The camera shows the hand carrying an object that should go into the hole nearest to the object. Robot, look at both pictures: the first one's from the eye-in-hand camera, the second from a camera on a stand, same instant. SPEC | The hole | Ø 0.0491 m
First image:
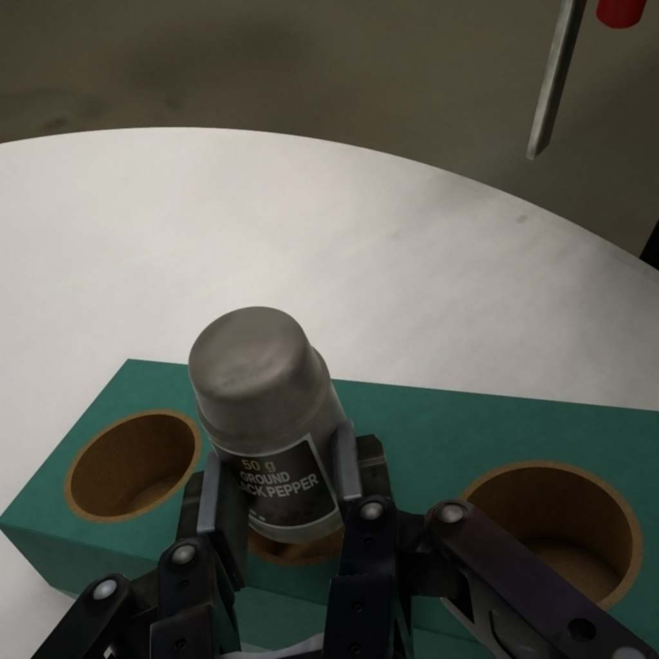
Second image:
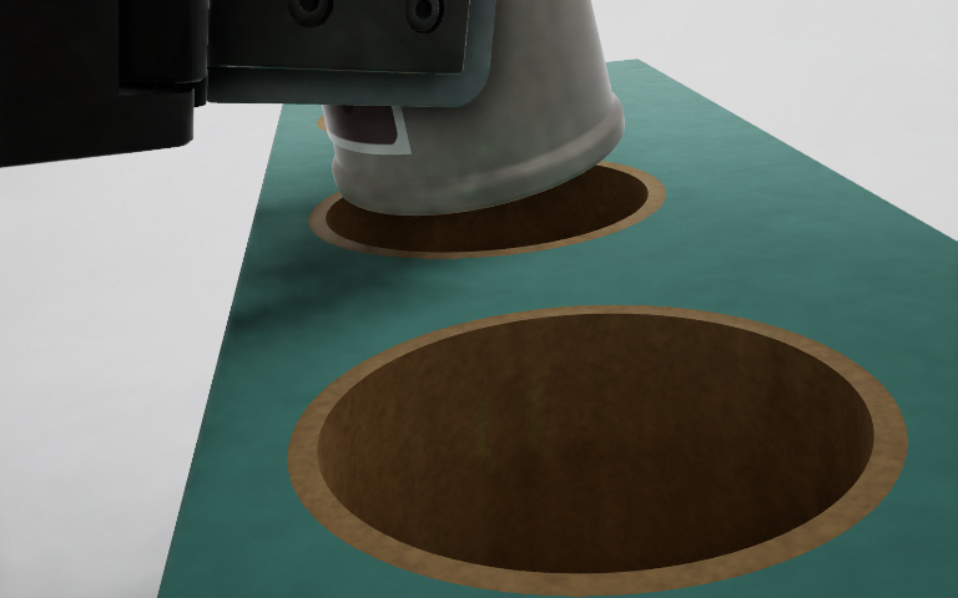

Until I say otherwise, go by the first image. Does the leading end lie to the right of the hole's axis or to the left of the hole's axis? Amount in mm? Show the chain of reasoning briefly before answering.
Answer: Leading end at (302, 480), hole at (309, 493)
Gap along the axis ≈ 6.9 mm
Pushed straight in, it lands at (307, 493)
Its miss has a component of 1.7 px to the left
Scale that way ≈ 3.02 px/mm
Offset = 1.7 / 3.02 = 0.6 mm
Final answer: 0.6 mm left
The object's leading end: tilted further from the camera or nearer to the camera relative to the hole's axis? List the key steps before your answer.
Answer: If it were straight, the object would be seen about 42° from end-on
It's seen about 32° from end-on
Its tail end leans 42 - 32 = 10° nearer to the camera, so its leading end points further from the camera
Final answer: further
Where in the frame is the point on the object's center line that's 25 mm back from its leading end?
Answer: (284, 439)
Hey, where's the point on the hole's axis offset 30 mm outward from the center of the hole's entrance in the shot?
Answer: (285, 433)
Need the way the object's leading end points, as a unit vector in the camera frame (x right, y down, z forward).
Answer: [0.18, 0.66, 0.73]
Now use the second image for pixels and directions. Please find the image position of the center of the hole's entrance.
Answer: (486, 200)
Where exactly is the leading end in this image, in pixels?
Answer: (480, 155)
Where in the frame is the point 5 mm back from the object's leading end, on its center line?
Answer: (473, 124)
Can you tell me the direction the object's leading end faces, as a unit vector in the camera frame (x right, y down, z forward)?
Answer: [0.20, 0.87, 0.45]
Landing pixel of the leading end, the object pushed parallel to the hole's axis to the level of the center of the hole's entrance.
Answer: (483, 199)
